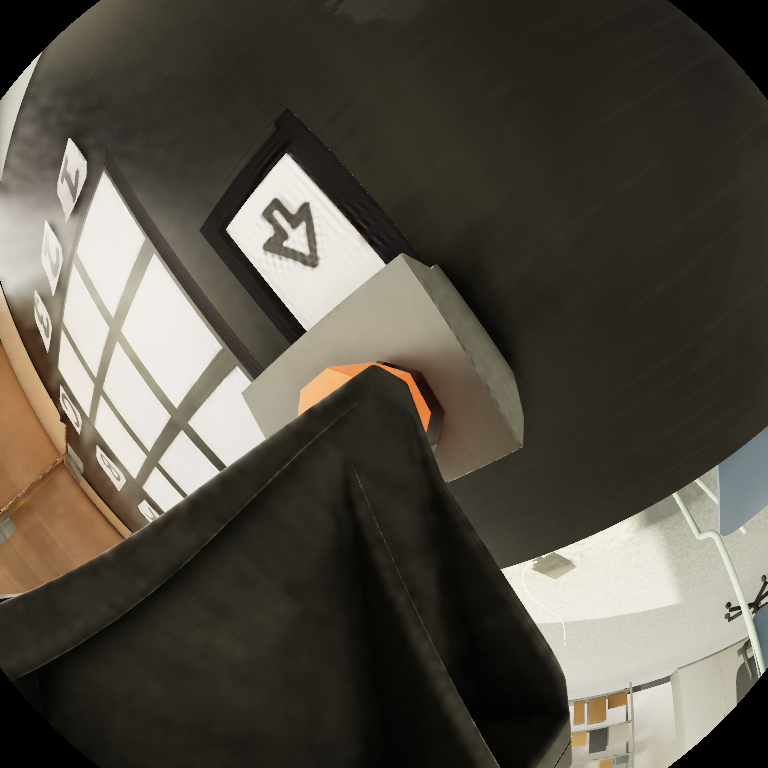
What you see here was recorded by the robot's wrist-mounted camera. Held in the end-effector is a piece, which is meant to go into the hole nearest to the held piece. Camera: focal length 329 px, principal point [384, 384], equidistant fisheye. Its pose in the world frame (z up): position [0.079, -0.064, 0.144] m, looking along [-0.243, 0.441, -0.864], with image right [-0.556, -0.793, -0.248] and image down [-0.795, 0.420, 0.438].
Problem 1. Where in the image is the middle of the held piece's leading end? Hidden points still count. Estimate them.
[382, 415]
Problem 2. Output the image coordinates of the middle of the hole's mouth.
[389, 417]
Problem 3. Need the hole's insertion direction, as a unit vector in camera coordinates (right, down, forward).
[0.40, -0.18, 0.90]
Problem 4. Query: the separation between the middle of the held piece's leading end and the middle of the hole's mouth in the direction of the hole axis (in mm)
4 mm
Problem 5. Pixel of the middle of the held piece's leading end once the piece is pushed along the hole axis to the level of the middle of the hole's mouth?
[387, 412]
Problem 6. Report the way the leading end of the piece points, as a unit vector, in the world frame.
[-0.42, -0.12, -0.90]
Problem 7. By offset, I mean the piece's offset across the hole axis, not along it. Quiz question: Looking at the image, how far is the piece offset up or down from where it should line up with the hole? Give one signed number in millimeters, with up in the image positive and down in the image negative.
+1 mm
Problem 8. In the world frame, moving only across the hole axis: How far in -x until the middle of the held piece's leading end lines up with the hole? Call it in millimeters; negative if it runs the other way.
+1
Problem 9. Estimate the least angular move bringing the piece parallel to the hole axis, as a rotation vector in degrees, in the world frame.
[7, -7, -2]
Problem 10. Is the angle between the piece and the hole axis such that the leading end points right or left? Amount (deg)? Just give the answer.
Right, 10°
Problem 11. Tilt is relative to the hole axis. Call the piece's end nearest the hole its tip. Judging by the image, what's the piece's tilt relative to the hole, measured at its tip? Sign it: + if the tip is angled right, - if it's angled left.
10°
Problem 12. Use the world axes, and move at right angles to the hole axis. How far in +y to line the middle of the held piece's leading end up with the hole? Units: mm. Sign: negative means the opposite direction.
0
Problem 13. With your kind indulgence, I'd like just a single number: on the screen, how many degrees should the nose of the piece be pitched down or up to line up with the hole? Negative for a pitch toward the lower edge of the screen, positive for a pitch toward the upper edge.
+3°
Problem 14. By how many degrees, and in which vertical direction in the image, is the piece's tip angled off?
3° down
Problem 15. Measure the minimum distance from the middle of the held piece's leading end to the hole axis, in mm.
2 mm
